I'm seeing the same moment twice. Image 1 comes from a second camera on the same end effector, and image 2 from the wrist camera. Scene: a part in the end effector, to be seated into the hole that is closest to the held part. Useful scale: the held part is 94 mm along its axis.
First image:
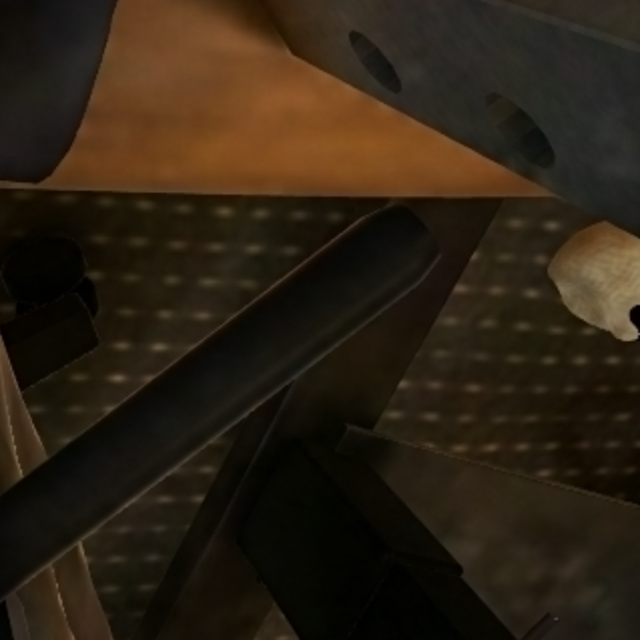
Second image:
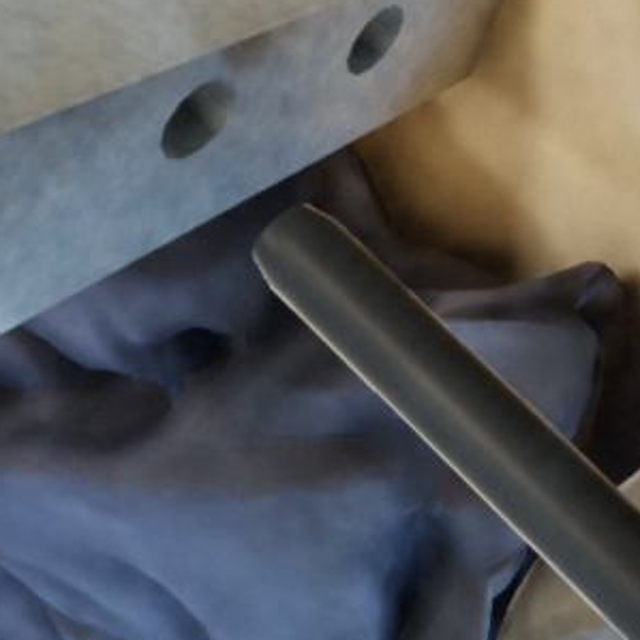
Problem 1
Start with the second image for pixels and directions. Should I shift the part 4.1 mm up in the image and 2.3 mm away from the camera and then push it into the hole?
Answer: Not yet. Tilt the part's tail end 4 degrees up in the image, pivoting on its leading end. Then make that move, and slide it straight in.

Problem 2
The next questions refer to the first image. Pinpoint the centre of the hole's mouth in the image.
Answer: (519, 131)

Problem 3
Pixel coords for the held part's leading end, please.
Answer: (416, 230)

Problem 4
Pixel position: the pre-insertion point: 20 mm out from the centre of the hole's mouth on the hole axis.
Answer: (393, 228)

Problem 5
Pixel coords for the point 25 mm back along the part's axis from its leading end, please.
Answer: (258, 350)

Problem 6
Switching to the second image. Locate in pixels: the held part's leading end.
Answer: (281, 231)

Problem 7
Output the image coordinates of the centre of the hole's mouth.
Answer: (199, 119)

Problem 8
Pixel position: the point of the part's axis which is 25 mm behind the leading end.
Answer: (428, 375)

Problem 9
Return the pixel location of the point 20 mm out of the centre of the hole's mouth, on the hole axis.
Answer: (315, 216)

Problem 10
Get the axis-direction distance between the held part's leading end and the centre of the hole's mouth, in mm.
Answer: 18.9

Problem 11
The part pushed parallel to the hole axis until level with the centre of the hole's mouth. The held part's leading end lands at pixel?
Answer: (170, 138)

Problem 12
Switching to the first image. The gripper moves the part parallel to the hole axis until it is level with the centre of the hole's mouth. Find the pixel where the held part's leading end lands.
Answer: (539, 135)

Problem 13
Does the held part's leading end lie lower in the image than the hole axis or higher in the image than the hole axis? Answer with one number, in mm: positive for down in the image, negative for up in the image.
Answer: 2.0

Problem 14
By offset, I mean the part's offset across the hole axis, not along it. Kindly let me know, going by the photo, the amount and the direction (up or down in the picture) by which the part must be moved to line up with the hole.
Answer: Up, 2.0 mm

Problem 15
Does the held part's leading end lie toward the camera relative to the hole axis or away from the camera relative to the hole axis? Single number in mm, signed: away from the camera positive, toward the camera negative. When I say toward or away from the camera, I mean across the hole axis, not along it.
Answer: -4.2

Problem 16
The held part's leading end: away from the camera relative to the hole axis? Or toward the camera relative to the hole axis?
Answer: toward
